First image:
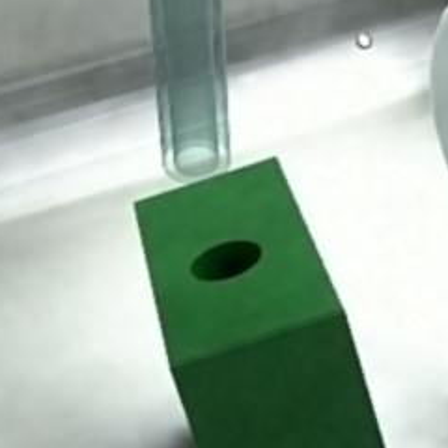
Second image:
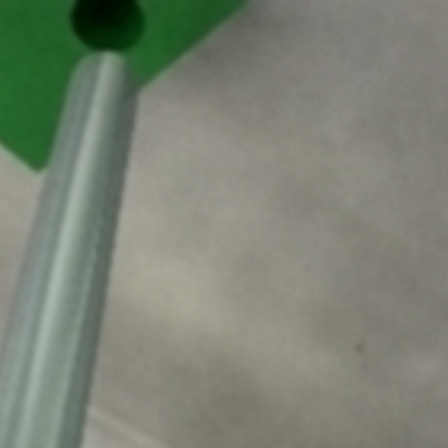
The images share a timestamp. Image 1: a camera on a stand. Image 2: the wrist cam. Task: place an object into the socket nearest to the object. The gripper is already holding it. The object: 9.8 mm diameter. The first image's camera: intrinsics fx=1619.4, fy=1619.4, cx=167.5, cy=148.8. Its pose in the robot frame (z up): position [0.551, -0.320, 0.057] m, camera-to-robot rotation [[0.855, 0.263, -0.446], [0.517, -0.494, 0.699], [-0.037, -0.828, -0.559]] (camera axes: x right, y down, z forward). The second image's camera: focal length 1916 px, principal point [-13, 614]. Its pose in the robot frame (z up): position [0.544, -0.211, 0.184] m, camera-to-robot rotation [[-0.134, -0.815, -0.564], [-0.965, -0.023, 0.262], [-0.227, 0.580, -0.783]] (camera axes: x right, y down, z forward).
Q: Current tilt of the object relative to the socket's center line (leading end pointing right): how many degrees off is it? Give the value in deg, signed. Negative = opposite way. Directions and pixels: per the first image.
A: -11

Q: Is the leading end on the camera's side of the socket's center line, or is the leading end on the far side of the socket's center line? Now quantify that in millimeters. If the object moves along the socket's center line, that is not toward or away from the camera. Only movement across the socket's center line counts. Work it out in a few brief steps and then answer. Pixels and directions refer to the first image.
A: The first image: leading end at [196, 162], socket at [225, 260]
The second image: leading end at [105, 86], socket at [108, 21]
Let g be the gap along the axis, d the offset away from the first image's camera, and s the offset to the right in the first image
s ≈ 0.3 mm
In the first image it looks 14.8 mm out along the axis: 0.88 g + 0.47 d = 14.8
In the second image it looks 1.6 mm across the axis (right is positive): -0.52 d - 0.85 s = 1.6
Solving: g = 18.7 mm, d = -3.6 mm
Final answer: 3.6 mm to the camera's side

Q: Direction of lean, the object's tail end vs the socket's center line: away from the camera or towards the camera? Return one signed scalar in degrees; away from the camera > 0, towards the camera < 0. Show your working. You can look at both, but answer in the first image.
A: If it were straight, the object would be seen about 66° from end-on
It's seen about 49° from end-on
Its tail end leans 66 - 49 = 17° towards the camera, so its leading end points away from the camera
Final answer: -17
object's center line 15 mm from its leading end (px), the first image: [191, 81]
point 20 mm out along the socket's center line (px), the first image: [188, 145]
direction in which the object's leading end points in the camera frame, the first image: [0.06, 0.75, 0.65]
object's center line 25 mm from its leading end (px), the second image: [92, 146]
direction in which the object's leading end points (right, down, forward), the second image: [0.12, -0.54, 0.83]
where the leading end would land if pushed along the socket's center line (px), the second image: [123, 5]
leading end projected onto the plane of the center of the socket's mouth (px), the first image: [231, 270]

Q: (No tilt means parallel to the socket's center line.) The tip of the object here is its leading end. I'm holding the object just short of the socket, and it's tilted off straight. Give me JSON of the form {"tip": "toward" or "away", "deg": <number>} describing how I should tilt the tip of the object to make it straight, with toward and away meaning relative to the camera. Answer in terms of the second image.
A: {"tip": "toward", "deg": 21}

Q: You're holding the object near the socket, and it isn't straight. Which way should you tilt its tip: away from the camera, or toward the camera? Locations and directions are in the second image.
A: toward
